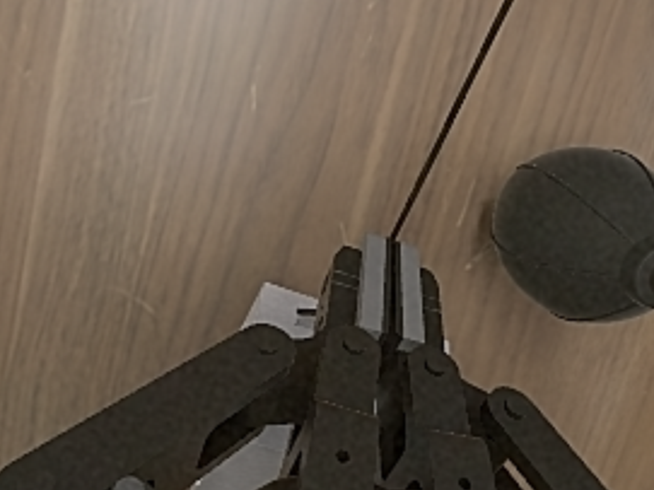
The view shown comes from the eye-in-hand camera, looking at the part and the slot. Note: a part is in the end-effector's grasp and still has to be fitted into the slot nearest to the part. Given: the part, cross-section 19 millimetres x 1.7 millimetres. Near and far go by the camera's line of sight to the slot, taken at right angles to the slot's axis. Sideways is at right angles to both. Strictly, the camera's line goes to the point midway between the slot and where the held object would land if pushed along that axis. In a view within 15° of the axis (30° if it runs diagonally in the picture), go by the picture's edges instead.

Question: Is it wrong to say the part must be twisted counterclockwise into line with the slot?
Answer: Yes
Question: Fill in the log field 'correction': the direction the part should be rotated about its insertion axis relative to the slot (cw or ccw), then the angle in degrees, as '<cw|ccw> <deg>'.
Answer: cw 16.5
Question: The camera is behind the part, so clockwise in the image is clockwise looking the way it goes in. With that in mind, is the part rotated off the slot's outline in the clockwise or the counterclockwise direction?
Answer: It's rotated off in the counterclockwise direction.
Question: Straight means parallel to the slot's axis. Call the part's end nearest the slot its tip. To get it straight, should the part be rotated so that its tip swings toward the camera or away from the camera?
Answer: Away from the camera
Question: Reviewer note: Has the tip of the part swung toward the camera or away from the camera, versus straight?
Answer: The tip has swung 4.0° toward the camera.
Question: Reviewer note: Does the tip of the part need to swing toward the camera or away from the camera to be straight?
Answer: The tip needs to swing 4.0° away from the camera.
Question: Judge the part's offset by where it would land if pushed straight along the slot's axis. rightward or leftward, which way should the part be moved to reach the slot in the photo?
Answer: rightward
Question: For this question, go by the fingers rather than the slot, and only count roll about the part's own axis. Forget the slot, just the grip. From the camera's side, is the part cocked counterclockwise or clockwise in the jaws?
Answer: counterclockwise
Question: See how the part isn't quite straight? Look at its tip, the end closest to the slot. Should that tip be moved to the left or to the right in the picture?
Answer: Left
